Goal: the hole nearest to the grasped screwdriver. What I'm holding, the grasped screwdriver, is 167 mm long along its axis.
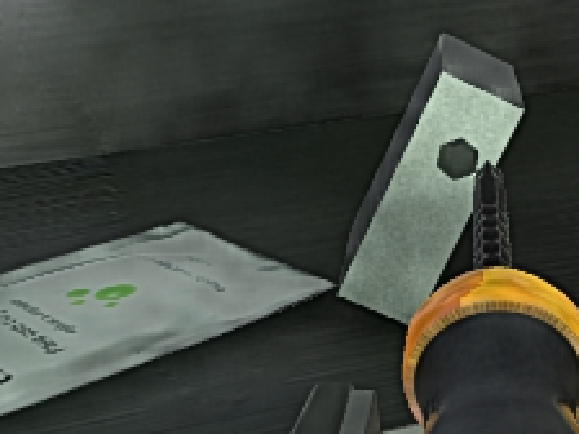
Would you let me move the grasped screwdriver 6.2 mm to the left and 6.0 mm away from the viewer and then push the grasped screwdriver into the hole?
No. Swing the grasped screwdriver's tail end 5° toward the viewer, pivoting on its leading end. Then make that move, and guide it straight in.
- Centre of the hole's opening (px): [457, 159]
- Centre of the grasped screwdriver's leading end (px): [487, 165]
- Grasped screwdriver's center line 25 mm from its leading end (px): [490, 216]
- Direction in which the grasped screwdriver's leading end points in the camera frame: [0.00, -0.46, 0.89]
